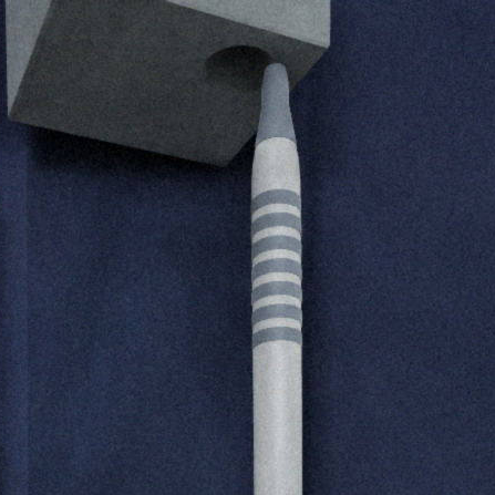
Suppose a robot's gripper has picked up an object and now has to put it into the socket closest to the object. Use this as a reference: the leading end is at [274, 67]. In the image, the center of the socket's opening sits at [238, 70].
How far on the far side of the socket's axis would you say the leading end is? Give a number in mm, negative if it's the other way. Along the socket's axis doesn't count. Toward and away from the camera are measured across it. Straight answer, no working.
-3
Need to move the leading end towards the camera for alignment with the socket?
No
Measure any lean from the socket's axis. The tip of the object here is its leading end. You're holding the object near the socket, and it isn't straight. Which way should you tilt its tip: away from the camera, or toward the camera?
toward
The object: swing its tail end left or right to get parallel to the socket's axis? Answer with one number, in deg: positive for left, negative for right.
1
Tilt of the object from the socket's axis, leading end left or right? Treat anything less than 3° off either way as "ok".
ok
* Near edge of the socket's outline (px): [237, 45]
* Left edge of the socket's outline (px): [201, 73]
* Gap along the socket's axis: 2 mm
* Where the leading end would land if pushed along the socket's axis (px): [274, 55]
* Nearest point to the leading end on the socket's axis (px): [238, 82]
